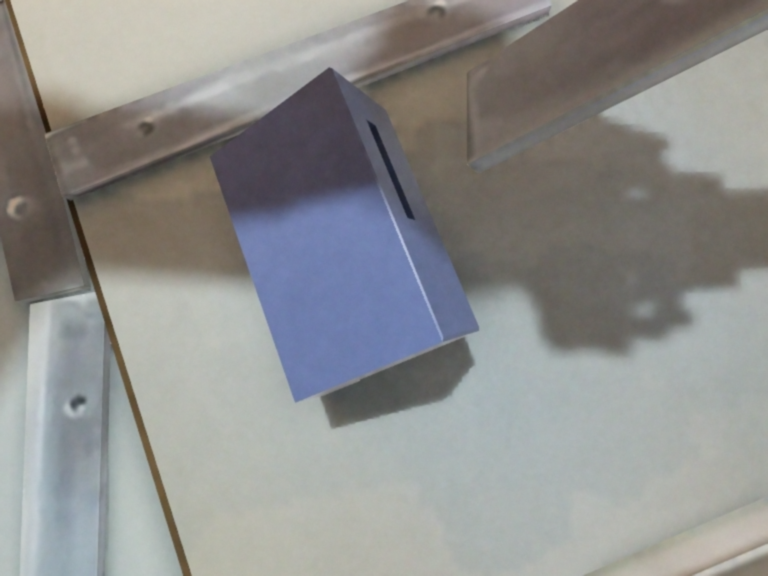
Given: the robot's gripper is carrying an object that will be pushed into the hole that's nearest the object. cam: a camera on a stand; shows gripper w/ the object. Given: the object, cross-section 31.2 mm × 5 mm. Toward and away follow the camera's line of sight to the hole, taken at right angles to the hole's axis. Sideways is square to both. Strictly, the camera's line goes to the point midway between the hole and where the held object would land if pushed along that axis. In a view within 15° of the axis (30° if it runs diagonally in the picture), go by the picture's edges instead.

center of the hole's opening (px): (390, 169)
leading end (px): (469, 123)
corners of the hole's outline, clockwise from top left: (365, 119), (375, 125), (415, 220), (407, 217)
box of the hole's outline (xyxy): [365, 119, 415, 220]
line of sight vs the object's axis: 67 deg
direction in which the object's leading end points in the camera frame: [-0.73, 0.26, 0.63]

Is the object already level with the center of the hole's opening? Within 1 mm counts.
no
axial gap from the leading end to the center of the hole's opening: 26 mm
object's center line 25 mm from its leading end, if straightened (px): (559, 69)
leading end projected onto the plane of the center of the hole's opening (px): (390, 170)

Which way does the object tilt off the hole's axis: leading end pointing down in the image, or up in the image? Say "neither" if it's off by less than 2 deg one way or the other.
neither

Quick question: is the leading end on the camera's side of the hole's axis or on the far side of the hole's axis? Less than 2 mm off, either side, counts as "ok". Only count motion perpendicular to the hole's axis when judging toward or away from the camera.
ok

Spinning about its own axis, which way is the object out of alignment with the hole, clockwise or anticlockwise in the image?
It's out clockwise.

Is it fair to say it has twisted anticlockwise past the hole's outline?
No

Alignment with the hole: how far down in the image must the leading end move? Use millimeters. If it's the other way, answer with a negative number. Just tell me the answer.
0

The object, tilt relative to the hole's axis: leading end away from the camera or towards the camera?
away

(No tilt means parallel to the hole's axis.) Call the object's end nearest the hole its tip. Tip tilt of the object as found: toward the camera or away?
As found, the tip is tilted 17° away from the camera.
